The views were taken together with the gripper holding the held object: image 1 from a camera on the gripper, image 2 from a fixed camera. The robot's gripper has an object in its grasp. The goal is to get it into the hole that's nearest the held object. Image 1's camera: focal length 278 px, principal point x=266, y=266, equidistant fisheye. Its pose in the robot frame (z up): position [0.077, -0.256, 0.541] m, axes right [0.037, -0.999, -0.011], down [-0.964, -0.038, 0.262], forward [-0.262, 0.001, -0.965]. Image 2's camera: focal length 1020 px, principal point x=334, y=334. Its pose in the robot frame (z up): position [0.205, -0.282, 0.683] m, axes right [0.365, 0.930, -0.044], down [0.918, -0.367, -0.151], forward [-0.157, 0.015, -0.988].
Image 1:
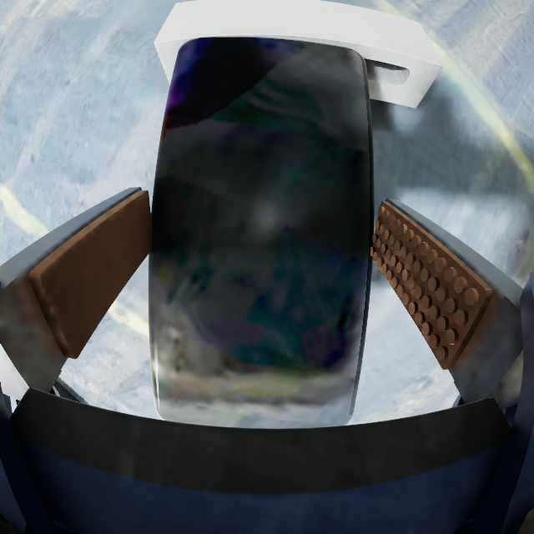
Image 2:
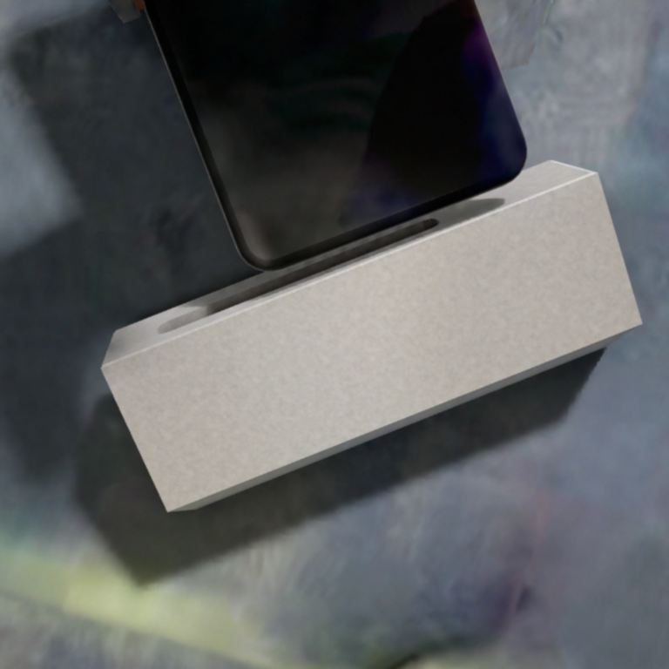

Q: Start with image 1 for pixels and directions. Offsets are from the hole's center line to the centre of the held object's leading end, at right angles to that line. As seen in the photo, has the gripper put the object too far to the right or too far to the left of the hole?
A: It has put it too far to the left.
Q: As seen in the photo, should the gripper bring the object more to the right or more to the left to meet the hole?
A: It should bring it more to the right.
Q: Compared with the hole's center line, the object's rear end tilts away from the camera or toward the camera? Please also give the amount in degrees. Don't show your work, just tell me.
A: away, 12°
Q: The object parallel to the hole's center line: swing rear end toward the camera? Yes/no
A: yes
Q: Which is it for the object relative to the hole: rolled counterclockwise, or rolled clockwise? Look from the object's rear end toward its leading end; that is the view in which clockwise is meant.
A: clockwise
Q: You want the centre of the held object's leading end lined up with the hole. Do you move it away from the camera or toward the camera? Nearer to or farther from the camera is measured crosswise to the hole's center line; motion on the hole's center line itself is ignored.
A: away
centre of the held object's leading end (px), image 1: x=273, y=41
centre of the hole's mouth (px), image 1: x=330, y=63
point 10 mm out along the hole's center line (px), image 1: x=332, y=76
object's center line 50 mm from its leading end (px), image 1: x=267, y=142
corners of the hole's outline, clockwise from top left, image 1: x=242, y=47, x=412, y=69, x=402, y=86, x=244, y=68
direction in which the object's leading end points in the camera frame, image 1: [0.05, -1.00, -0.05]
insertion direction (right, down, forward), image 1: [0.04, -0.98, 0.17]
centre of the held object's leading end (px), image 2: x=392, y=228
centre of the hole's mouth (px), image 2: x=297, y=275
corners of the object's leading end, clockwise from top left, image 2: x=264, y=276, x=524, y=177, x=518, y=180, x=266, y=276
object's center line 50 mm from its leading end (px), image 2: x=323, y=41
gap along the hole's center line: 5 mm
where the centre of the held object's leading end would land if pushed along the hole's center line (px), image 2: x=399, y=247
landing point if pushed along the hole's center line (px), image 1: x=273, y=35
